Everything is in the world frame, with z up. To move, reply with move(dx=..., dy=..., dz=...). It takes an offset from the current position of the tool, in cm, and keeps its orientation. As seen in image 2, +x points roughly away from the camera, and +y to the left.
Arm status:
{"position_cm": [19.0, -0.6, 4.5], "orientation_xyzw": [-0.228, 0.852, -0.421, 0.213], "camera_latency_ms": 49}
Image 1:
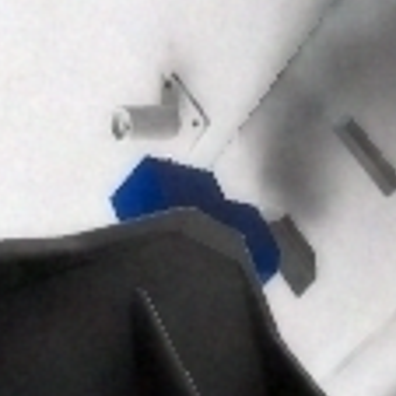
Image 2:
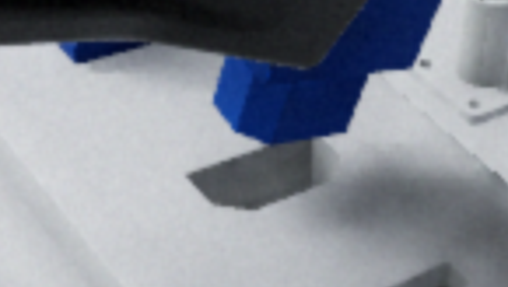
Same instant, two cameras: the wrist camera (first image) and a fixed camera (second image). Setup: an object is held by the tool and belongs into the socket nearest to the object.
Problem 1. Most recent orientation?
[-0.228, 0.852, -0.421, 0.213]
